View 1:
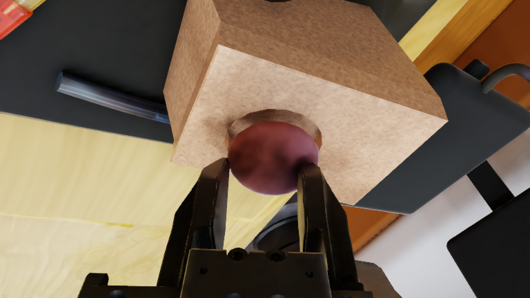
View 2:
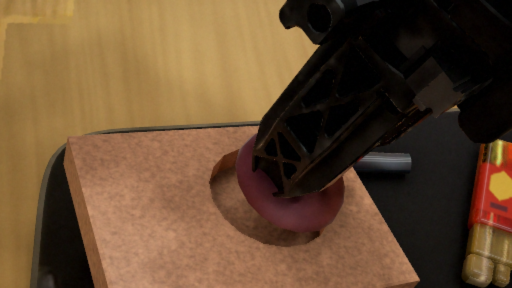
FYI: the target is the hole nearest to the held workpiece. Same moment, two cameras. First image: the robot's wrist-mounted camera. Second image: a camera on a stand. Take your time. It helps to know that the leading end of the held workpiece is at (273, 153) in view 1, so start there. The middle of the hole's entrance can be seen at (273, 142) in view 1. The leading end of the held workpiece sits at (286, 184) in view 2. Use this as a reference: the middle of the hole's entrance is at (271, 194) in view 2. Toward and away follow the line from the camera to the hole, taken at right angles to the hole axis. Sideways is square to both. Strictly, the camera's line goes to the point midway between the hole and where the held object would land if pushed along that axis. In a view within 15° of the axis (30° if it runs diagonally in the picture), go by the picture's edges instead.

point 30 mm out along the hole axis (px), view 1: (273, 198)
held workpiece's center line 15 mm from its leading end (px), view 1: (273, 178)
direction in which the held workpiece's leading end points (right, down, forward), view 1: [0.01, -0.67, 0.74]
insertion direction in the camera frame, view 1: [0.01, -0.78, 0.62]
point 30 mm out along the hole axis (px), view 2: (301, 134)
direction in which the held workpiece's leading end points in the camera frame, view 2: [-0.41, 0.58, 0.71]
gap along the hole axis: 8.9 mm
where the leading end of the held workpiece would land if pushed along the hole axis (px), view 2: (278, 200)
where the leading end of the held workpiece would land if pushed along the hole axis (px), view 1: (273, 138)
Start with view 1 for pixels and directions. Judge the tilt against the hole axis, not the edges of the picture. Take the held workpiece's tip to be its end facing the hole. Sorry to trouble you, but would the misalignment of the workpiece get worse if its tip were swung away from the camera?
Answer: Yes
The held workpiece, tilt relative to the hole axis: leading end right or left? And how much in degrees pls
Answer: 0 deg
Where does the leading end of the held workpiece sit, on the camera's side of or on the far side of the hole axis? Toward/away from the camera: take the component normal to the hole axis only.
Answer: camera's side
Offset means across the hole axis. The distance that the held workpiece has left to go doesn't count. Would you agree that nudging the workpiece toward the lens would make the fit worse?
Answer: Yes
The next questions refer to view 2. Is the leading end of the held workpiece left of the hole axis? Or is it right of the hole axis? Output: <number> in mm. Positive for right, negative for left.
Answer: 3.1
